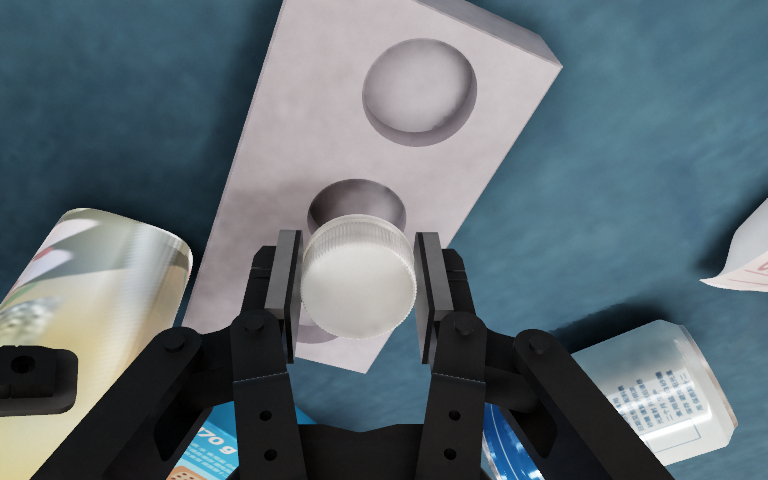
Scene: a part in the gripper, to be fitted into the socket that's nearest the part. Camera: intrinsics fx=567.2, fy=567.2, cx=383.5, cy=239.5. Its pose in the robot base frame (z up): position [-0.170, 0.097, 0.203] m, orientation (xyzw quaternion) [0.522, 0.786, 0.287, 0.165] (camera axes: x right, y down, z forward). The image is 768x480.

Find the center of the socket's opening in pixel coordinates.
[357, 220]
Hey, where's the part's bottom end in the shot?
[358, 264]
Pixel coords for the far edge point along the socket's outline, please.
[357, 258]
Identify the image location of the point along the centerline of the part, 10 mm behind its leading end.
[358, 280]
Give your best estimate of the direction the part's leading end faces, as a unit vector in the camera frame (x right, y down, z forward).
[-0.05, -0.46, 0.89]
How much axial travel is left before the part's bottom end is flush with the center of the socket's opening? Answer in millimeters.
31.9 mm
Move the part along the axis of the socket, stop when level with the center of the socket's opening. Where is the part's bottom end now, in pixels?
[357, 208]
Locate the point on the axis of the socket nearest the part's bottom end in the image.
[357, 277]
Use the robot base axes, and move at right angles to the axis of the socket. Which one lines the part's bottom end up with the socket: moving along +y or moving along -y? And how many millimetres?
1.9 mm +y
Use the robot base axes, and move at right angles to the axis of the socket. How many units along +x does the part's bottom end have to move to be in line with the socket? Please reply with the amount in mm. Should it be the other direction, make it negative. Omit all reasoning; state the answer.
+5.4
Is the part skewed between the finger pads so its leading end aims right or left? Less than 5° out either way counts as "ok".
ok
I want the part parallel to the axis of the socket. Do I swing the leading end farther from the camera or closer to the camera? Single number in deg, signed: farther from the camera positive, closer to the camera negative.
-11
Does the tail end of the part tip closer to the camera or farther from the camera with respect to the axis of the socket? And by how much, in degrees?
11° closer
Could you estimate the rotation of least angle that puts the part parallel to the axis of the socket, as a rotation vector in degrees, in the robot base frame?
[-4, 11, 0]
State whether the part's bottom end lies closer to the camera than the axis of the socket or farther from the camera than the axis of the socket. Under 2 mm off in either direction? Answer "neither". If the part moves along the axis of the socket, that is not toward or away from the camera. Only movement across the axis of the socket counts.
closer
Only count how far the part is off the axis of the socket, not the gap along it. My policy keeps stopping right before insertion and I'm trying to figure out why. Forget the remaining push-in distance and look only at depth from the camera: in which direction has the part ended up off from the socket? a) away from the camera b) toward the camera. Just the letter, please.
b
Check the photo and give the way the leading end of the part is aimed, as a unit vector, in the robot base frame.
[0.18, 0.07, -0.98]
